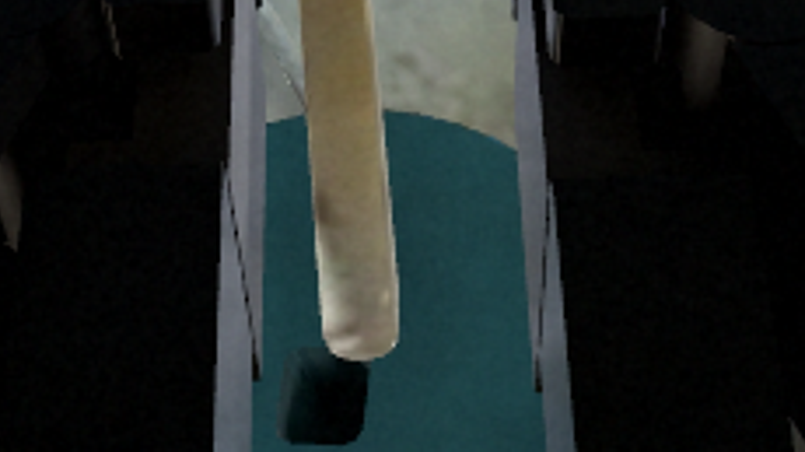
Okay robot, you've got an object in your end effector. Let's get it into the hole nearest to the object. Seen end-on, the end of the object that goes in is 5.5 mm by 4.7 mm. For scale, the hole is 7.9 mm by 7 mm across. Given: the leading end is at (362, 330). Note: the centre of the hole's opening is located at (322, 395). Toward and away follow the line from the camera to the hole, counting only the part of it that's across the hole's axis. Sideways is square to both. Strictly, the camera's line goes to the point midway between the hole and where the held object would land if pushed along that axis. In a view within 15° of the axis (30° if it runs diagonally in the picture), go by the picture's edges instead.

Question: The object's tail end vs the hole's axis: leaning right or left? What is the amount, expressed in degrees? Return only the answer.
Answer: 15° right

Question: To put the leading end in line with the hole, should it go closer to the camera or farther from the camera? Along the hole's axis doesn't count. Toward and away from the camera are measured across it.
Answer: Farther

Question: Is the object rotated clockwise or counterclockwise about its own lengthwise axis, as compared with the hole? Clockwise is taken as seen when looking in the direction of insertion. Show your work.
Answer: Across its leading end, its midline runs from (326, 331) to (397, 328)
Matched to the hole, that would run from (327, 327) to (397, 333)
So it's rolled about 9° counterclockwise
So: Counterclockwise

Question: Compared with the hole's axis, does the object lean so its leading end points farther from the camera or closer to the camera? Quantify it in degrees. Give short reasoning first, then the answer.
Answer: Leading end at (362, 330)
20 mm back along its center line: (345, 107)
If it were straight, that would be at (283, 181)
The difference has a component of 40.6 px farther from the camera
At about 15.24 px/mm, that's 40.6 / 15.24 = 2.7 mm
Its tail end leans asin(2.7 / 20) = 8° that way, so its leading end points closer to the camera
So: 8° closer

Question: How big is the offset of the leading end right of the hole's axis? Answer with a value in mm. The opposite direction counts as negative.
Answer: +4.6

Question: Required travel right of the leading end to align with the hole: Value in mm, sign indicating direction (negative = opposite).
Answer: -4.6

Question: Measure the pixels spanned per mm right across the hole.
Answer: 13.0

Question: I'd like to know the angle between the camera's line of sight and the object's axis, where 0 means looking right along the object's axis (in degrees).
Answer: 38

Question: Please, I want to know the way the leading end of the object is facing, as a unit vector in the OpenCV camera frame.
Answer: [0.06, 0.79, 0.62]

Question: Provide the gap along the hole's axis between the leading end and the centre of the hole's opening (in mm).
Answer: 30.2
